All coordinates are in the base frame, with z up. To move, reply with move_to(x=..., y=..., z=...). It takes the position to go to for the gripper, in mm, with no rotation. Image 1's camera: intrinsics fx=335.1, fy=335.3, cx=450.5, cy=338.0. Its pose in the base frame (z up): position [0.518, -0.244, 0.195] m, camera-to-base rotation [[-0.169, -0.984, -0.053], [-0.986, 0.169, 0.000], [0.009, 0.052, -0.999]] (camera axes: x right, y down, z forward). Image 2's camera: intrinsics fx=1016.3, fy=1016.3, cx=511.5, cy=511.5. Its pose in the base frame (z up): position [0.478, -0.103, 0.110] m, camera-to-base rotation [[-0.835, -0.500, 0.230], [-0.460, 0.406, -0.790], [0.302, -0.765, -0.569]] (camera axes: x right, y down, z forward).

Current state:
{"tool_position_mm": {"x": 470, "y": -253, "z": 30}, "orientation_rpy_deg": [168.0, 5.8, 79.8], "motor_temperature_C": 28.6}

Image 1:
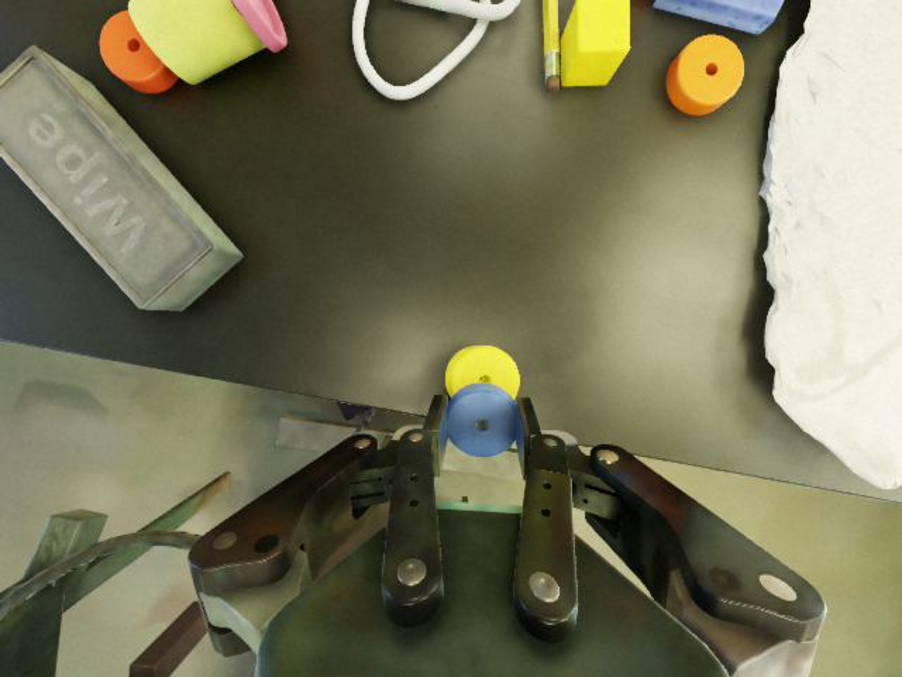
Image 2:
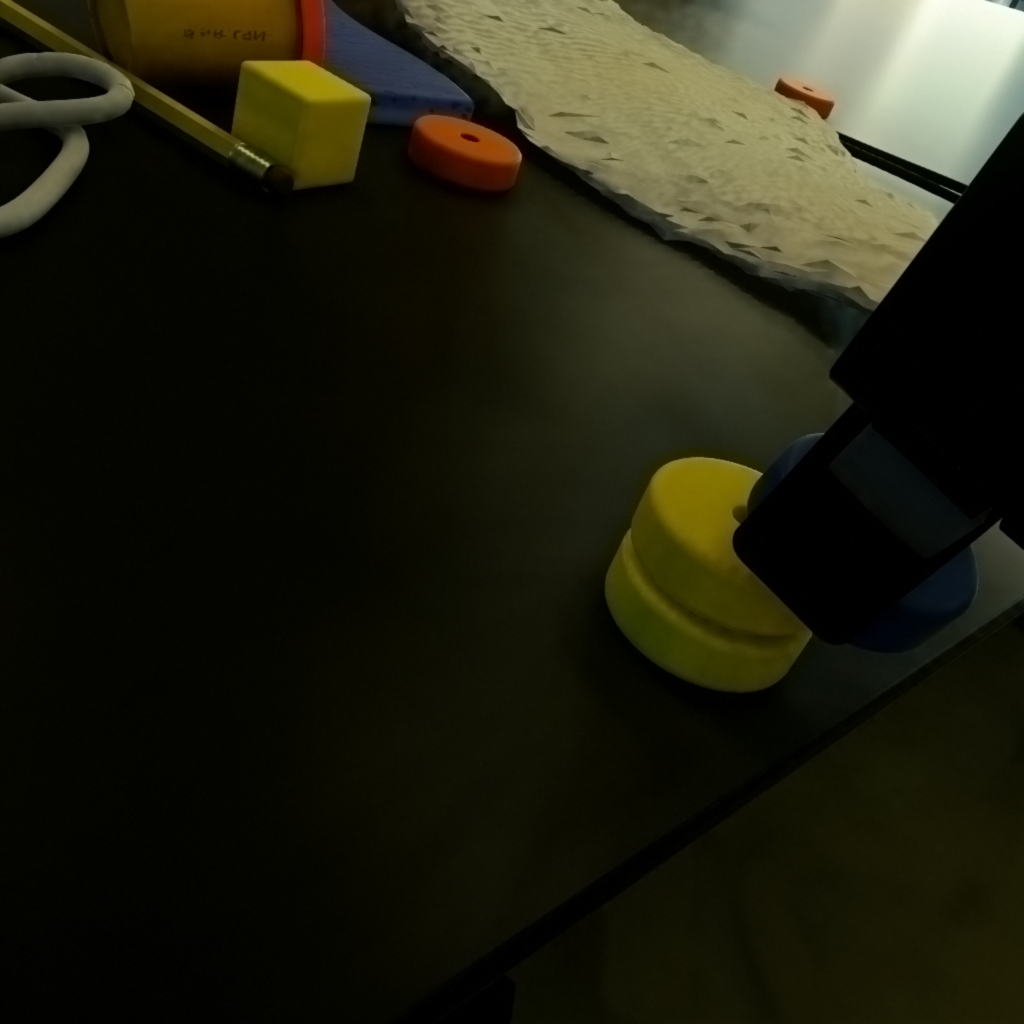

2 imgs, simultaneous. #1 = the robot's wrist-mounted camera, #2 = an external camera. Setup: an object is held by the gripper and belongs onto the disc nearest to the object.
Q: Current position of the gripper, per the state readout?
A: {"x": 470, "y": -253, "z": 30}
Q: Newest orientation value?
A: [168.0, 5.8, 79.8]
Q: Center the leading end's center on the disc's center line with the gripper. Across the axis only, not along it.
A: move_to(x=486, y=-258, z=30)
